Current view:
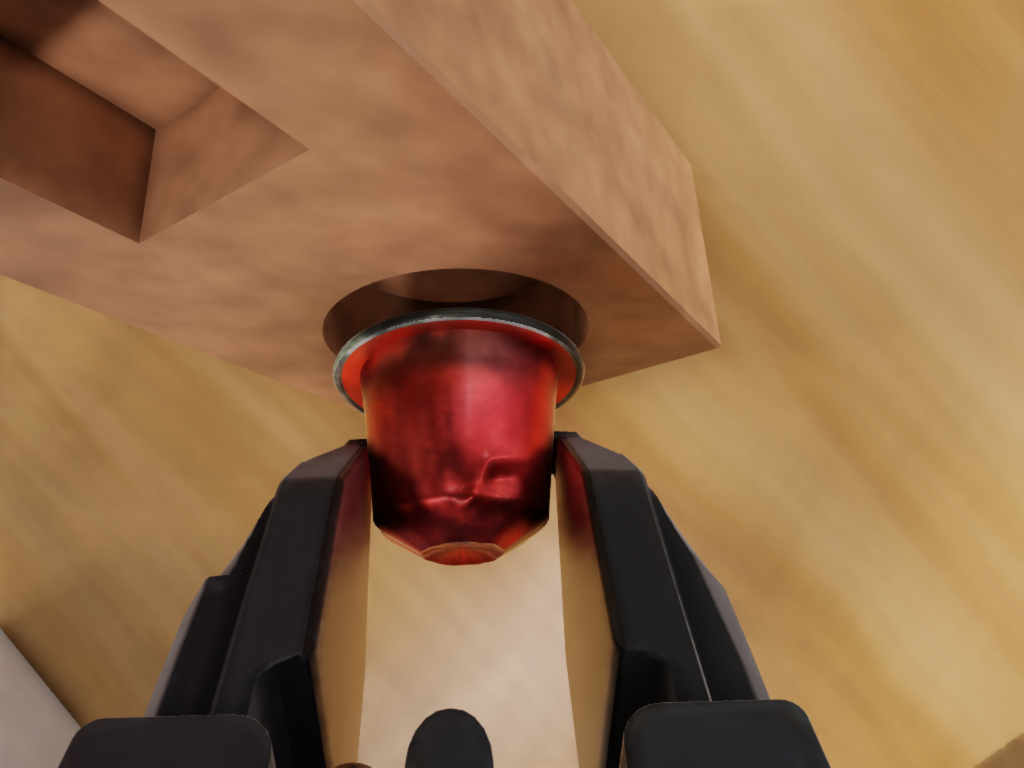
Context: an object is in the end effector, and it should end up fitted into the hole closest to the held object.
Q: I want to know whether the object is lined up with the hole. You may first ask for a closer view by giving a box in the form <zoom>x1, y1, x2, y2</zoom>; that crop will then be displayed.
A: <zoom>280, 150, 700, 570</zoom>
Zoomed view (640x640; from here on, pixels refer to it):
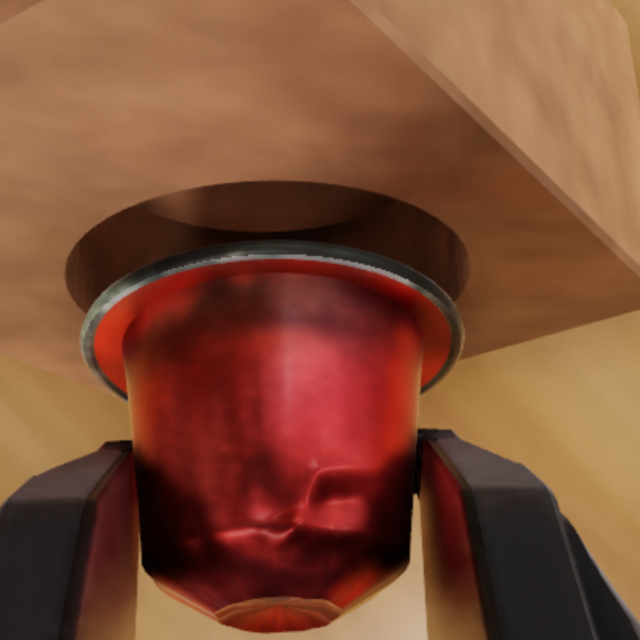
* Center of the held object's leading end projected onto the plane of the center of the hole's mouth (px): (273, 298)

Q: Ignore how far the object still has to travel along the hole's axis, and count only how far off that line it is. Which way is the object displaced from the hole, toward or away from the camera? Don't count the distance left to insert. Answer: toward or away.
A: away

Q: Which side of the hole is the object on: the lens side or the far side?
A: the far side
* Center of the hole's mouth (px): (270, 284)
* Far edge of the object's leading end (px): (276, 421)
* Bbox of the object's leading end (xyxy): [81, 234, 463, 421]
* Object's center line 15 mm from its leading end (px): (276, 482)

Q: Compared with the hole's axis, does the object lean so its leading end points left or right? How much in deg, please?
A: 0.5 degrees right
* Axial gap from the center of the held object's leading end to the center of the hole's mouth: 5 mm
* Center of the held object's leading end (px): (274, 340)

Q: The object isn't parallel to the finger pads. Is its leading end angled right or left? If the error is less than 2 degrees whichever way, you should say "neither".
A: neither

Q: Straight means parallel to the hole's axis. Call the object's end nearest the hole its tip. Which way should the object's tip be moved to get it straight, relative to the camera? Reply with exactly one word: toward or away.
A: toward

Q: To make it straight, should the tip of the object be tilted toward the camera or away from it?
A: The tip should be tilted 5.6° toward the camera.
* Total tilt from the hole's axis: 5.6 degrees
